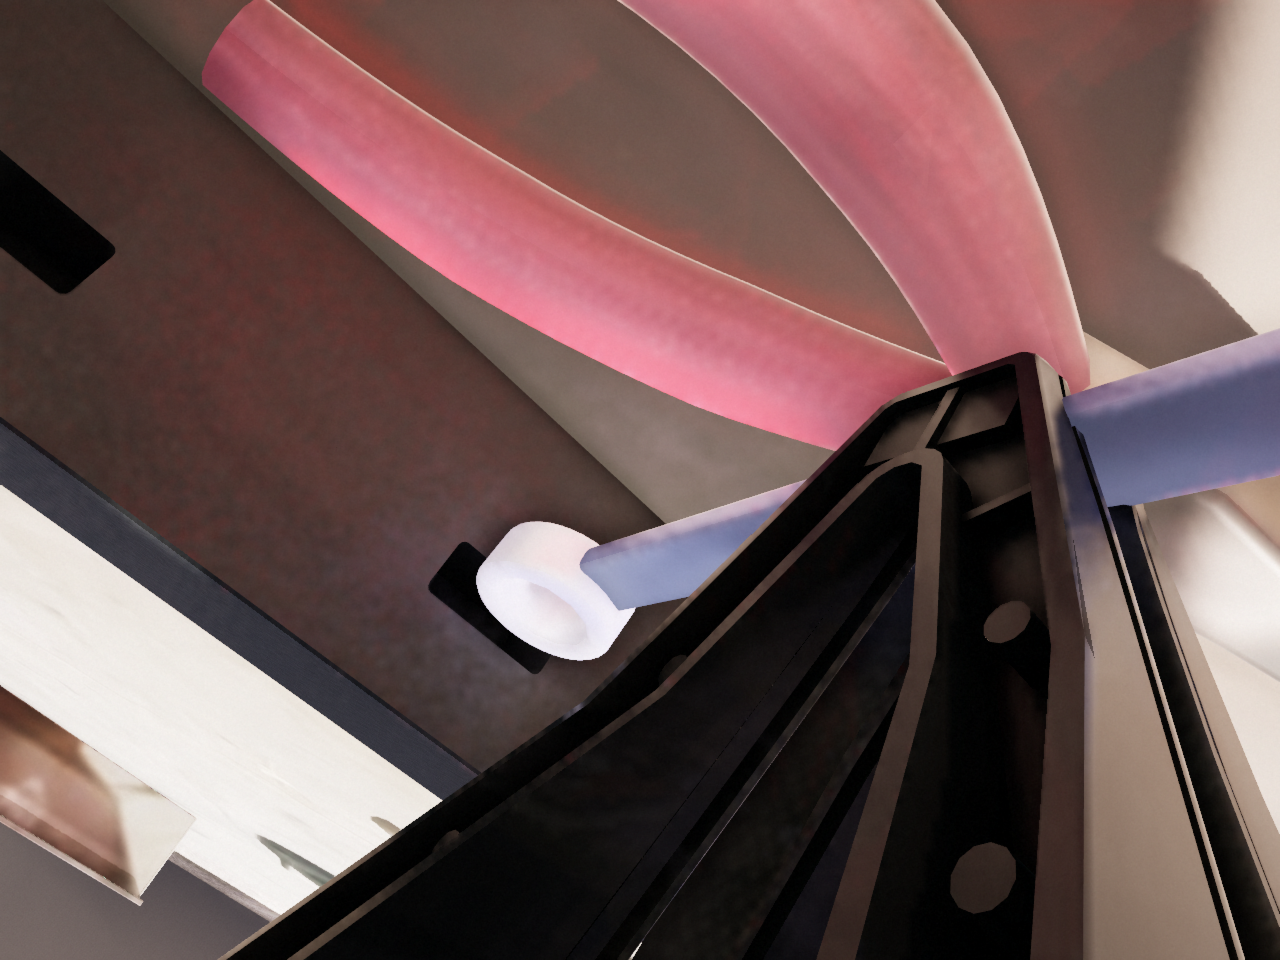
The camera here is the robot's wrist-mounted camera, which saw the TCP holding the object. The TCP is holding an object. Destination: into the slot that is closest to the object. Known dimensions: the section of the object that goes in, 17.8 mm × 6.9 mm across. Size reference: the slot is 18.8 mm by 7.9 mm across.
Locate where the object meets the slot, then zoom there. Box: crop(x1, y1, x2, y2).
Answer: crop(330, 390, 760, 820)
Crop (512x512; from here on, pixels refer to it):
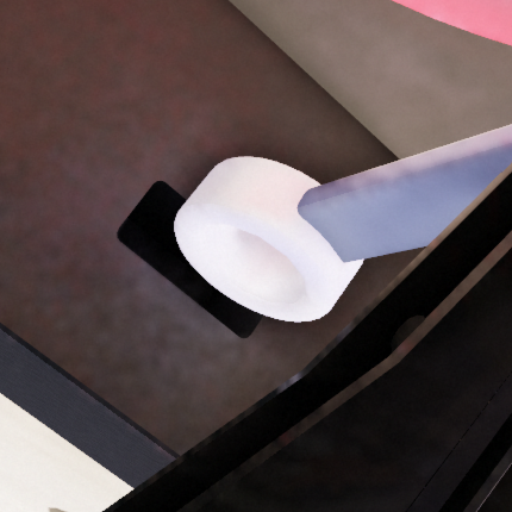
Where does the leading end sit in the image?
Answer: (220, 255)
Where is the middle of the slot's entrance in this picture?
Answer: (202, 260)
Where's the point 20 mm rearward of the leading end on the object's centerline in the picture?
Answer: (339, 223)
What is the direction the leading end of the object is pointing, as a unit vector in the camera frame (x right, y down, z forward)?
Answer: [-0.62, 0.23, 0.75]
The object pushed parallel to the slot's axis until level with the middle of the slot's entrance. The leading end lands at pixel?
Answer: (203, 257)
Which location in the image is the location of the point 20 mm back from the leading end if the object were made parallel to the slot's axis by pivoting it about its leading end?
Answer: (328, 240)
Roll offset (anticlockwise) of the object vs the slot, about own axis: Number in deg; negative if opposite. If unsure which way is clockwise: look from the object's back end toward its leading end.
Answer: -2
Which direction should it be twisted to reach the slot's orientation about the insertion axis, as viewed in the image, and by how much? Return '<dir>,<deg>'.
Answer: counterclockwise,2
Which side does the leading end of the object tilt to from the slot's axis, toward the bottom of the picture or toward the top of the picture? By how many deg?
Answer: 4° down
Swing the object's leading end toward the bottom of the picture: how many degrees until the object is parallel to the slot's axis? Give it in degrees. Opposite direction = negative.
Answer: -4
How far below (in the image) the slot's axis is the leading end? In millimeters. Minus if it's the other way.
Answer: -0.3
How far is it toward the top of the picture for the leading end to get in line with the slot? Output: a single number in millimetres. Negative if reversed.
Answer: -0.3
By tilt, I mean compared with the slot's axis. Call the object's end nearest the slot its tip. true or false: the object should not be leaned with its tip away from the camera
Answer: false
